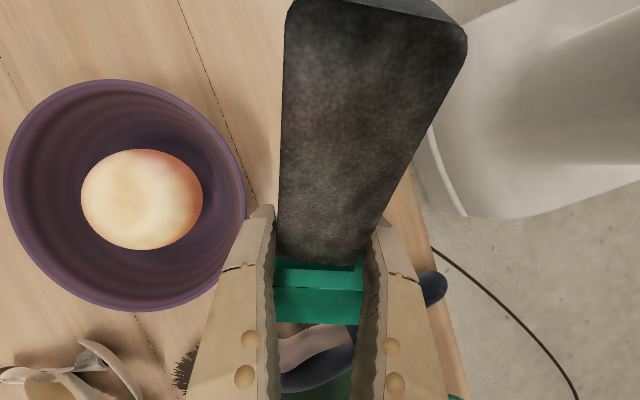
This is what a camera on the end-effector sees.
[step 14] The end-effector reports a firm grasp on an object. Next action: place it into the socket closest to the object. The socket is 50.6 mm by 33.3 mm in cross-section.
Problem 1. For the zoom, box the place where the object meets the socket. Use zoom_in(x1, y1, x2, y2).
zoom_in(140, 0, 500, 360)
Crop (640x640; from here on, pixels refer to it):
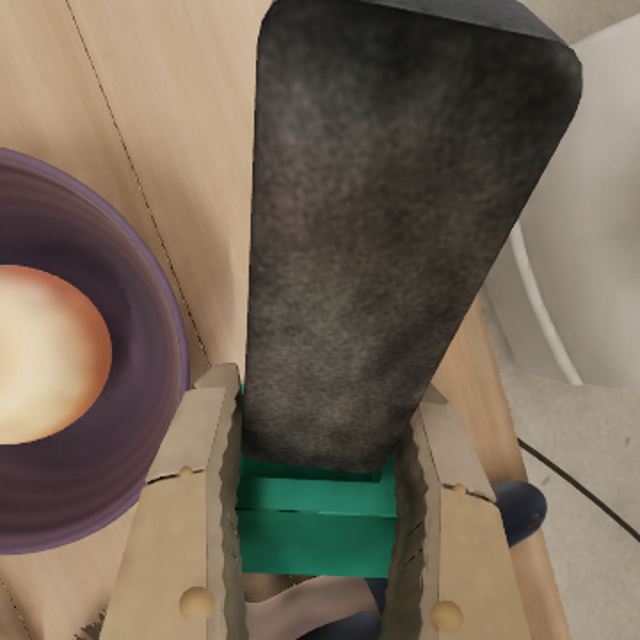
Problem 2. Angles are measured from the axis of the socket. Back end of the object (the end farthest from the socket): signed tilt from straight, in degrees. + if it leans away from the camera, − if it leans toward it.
-10°
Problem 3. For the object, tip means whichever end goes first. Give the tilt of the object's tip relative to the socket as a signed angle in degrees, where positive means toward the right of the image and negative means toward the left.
-5°
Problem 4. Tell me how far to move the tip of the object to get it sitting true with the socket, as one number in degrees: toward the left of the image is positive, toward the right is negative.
-5°
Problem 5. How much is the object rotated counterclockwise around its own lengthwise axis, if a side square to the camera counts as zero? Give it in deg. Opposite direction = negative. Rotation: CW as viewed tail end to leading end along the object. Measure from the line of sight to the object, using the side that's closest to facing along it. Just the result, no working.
+9
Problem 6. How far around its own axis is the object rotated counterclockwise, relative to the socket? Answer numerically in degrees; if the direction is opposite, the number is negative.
-1
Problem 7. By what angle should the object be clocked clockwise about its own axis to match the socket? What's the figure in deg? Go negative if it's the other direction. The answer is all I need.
-1
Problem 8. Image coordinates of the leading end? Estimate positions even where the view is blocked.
(312, 430)
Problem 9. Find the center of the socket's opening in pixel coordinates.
(310, 441)
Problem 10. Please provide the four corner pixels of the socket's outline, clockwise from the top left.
(247, 406), (373, 412), (382, 483), (234, 476)
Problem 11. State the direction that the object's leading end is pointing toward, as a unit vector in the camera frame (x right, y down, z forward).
[-0.15, 0.65, 0.75]
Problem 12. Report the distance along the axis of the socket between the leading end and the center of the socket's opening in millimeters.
4 mm
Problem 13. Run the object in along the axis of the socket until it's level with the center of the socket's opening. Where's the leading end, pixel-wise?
(311, 438)
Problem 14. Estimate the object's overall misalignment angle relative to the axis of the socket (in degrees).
11
